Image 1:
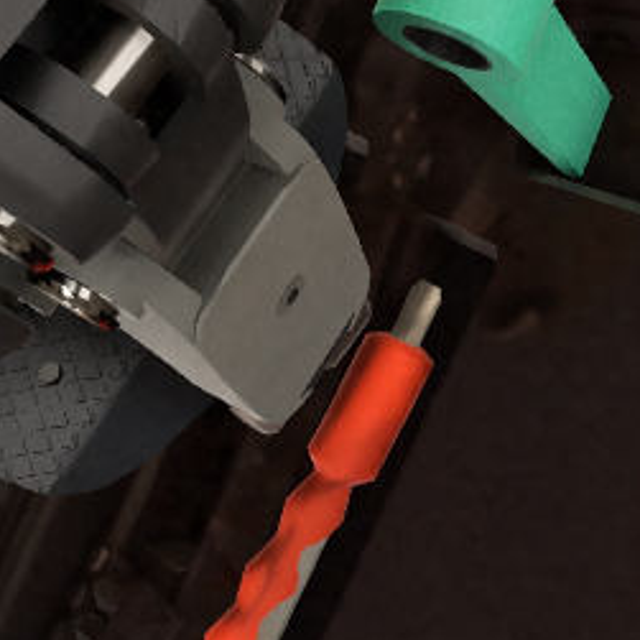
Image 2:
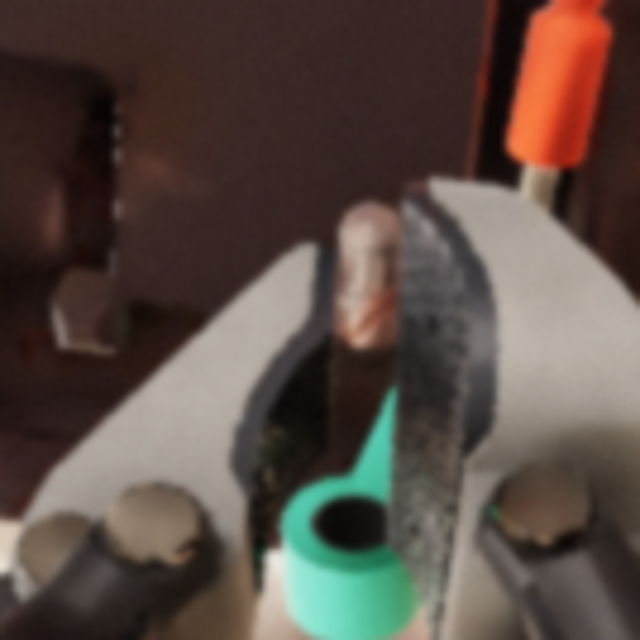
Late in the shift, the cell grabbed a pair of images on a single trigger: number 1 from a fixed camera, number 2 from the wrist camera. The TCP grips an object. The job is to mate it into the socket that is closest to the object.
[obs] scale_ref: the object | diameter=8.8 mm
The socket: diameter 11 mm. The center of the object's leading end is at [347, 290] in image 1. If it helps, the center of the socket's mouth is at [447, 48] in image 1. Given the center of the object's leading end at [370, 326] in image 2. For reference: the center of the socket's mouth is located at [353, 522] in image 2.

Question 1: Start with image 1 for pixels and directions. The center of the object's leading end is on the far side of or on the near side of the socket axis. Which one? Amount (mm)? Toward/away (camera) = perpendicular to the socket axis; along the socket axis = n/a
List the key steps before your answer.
Image 1: leading end at [347, 290], socket at [447, 48]
Image 2: leading end at [370, 326], socket at [353, 522]
Let g be the gap along the axis, d the offset away from image 1's camera, and s the offset to the right in image 1
s ≈ -0.2 mm
In image 1 it looks 33.2 mm out along the axis: 0.97 g + 0.26 d = 33.2
In image 2 it looks 2.0 mm across the axis (right is positive): 0.73 d - 0.68 s = 2.0
Solving: g = 33.5 mm, d = 2.6 mm
=> 2.6 mm to the far side
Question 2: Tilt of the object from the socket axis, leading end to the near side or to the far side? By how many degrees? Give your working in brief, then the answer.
If it were straight, the object would be seen about 89° from end-on
It's seen about 75° from end-on
Its rear end leans 89 - 75 = 14° to the near side, so its leading end points to the far side
=> 14° to the far side
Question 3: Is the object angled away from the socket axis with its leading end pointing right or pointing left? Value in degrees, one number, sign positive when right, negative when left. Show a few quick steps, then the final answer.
Leading end at [347, 290]
20 mm back along its center line: [250, 419]
If it were straight, that would be at [286, 438]
The difference has a component of 40.5 px left
At about 8.22 px/mm, that's 40.5 / 8.22 = 4.9 mm
Its rear end leans asin(4.9 / 20) = 14° that way, so its leading end points right
=> +14
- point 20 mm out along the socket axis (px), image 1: [389, 190]
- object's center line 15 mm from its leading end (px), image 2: [371, 251]
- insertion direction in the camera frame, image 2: [0.00, 0.93, 0.37]
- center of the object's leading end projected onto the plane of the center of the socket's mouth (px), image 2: [367, 515]
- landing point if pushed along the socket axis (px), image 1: [443, 53]
